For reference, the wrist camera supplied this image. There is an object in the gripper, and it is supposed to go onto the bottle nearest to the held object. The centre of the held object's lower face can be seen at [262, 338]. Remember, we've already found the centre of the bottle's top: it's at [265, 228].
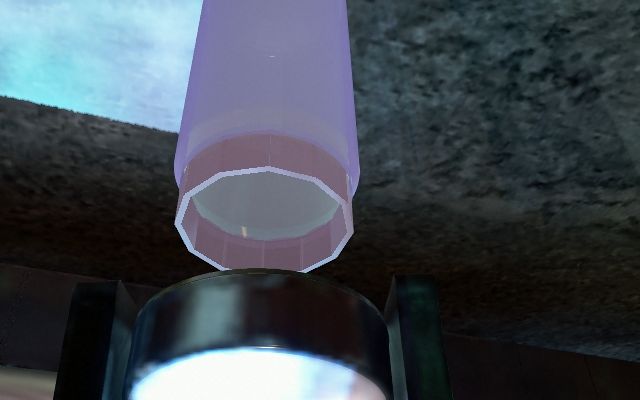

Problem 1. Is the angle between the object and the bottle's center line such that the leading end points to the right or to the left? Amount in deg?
0.0°

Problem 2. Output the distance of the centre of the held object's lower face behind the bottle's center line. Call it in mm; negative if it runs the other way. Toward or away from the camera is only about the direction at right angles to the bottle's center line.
-7

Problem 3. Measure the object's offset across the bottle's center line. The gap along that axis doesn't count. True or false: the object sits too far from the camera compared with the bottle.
False

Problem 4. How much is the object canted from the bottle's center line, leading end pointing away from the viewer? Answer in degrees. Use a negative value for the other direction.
0.3
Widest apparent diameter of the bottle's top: 177 px
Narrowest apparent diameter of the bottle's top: 110 px
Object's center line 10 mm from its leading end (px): [260, 391]
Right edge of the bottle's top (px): [353, 232]
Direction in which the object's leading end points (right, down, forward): [-0.02, -0.75, 0.66]
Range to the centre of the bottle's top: 14.1 cm
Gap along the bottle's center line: 31 mm
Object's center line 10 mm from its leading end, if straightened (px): [260, 392]
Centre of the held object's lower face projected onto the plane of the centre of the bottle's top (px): [268, 208]
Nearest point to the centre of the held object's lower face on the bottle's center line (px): [259, 356]
